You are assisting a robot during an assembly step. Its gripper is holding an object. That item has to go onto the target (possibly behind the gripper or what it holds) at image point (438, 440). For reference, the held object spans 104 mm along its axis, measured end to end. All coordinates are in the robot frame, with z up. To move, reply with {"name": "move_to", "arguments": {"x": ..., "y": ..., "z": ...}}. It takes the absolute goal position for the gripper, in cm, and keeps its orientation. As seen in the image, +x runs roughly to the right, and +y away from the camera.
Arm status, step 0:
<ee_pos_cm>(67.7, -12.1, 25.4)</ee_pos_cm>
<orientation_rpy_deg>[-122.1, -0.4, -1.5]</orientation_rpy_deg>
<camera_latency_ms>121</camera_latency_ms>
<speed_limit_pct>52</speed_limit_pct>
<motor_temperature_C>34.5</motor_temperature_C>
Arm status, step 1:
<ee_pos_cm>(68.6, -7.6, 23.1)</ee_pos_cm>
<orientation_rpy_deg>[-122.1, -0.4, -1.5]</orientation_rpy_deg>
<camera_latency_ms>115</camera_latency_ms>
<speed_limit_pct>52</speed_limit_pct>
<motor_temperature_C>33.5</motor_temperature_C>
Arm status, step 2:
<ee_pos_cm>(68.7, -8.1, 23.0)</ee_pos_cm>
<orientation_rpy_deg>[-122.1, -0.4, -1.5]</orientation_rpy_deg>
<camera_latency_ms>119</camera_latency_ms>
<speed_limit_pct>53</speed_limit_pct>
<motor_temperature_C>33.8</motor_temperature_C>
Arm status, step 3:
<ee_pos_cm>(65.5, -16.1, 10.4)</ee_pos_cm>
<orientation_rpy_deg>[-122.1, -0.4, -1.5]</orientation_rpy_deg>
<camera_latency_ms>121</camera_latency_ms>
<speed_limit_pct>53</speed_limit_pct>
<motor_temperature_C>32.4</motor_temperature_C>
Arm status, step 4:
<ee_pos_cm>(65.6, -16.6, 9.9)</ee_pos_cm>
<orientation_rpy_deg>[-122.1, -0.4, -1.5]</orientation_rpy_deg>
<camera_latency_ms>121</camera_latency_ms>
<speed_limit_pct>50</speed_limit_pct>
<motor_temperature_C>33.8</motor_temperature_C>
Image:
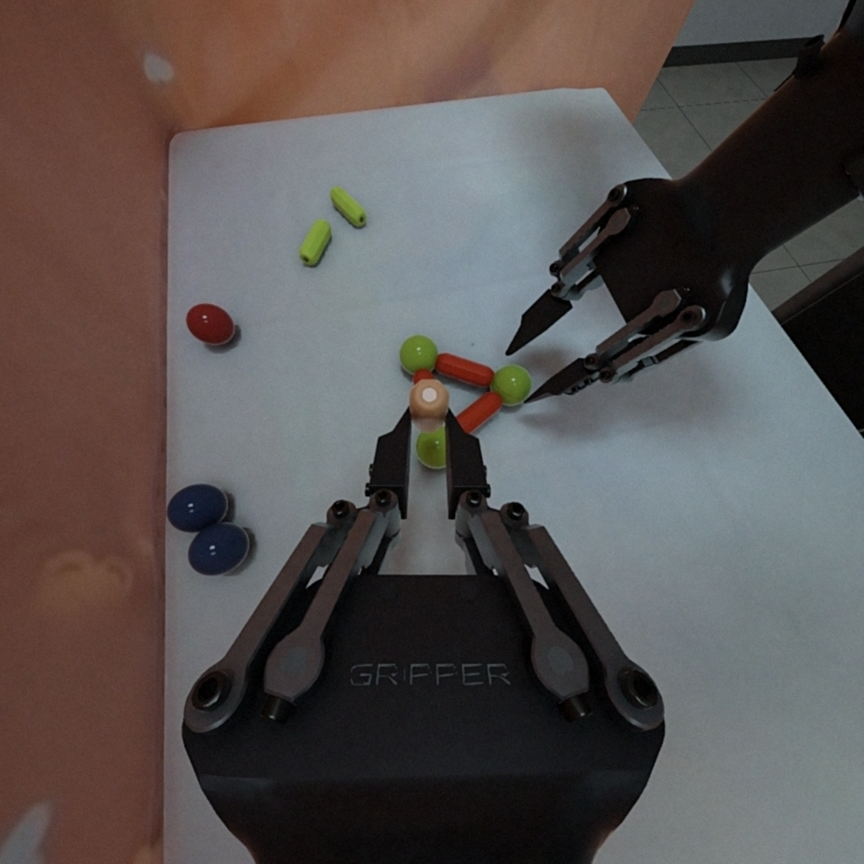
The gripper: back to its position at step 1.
{"name": "move_to", "arguments": {"x": 68.6, "y": -7.6, "z": 23.1}}
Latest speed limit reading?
50%
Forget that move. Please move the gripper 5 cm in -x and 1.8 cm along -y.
{"name": "move_to", "arguments": {"x": 60.6, "y": -18.4, "z": 9.9}}
